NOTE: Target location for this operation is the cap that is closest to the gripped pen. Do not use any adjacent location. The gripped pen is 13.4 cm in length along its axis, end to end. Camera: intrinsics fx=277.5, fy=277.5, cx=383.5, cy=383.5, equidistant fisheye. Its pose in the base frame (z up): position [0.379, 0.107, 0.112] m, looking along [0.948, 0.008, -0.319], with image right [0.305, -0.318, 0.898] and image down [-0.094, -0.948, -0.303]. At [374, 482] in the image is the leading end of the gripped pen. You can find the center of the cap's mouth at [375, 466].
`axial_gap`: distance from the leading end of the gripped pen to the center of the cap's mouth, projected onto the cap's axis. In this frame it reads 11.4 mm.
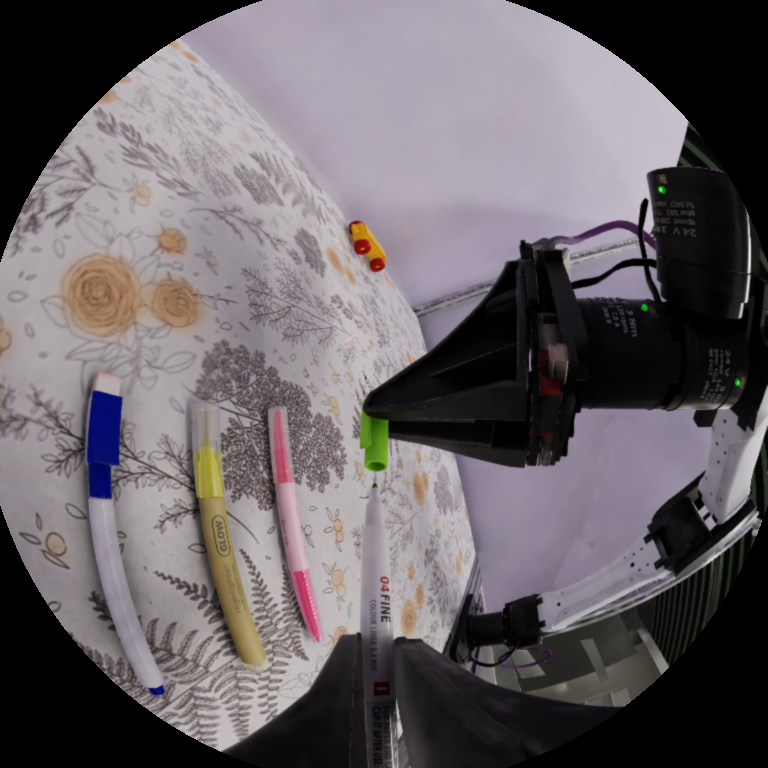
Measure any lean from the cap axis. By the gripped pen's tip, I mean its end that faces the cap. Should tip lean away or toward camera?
toward

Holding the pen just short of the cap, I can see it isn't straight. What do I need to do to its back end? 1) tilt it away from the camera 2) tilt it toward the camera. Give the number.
1

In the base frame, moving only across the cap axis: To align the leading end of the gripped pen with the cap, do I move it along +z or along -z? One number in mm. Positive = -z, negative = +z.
2.7

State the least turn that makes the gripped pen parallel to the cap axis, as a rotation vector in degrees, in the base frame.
[5, -6, 10]

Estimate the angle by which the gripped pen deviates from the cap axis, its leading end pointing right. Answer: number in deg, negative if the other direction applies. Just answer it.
-2

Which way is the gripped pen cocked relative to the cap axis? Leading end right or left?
left

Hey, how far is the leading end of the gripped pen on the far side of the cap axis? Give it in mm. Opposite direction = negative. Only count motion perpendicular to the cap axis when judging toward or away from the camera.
-5.9
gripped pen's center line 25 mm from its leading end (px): [375, 534]
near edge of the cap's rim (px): [376, 462]
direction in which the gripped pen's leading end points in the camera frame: [-0.02, -0.54, 0.84]
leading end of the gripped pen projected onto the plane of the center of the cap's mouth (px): [375, 460]
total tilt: 13°
